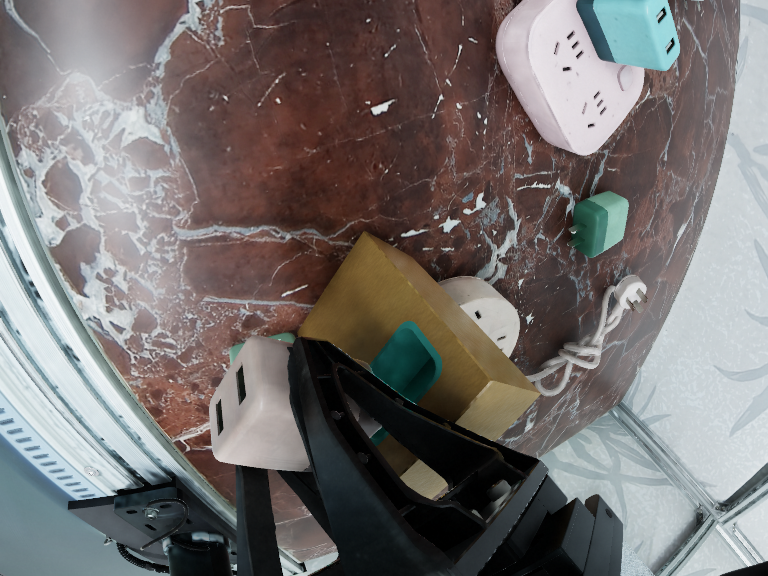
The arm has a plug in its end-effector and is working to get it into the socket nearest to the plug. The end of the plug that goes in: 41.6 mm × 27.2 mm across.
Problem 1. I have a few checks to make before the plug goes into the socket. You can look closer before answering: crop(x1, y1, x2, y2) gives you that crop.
crop(120, 206, 490, 576)
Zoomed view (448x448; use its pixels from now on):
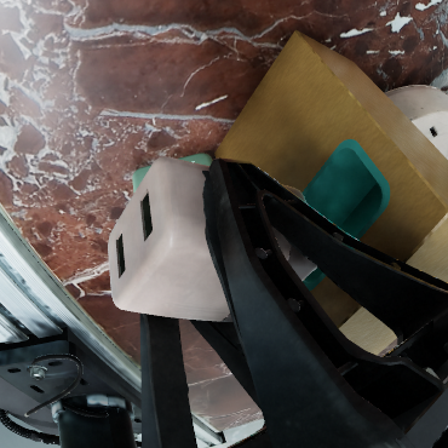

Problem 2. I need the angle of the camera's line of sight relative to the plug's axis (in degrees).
47

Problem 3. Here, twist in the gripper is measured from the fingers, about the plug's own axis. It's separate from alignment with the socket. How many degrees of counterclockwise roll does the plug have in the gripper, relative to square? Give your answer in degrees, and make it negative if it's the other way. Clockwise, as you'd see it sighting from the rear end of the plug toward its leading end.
-2

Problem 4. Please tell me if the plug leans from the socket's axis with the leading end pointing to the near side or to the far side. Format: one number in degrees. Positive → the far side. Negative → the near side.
+1

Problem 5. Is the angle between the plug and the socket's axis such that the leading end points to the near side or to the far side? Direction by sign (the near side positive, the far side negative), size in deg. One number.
-1

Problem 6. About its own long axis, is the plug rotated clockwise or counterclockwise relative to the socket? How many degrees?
7° clockwise

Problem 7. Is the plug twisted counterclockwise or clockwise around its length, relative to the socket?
Clockwise

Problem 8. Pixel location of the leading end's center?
(314, 262)

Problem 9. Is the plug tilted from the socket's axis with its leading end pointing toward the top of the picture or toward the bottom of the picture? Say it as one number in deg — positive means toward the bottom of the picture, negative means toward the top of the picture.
-1

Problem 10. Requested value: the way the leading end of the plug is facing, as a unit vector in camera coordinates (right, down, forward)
[0.72, 0.32, 0.62]

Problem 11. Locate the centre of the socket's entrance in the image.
(326, 216)

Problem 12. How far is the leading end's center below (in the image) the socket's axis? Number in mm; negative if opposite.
+15.6

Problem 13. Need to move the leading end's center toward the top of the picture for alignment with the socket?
Yes

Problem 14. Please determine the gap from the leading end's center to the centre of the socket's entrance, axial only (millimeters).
0.2
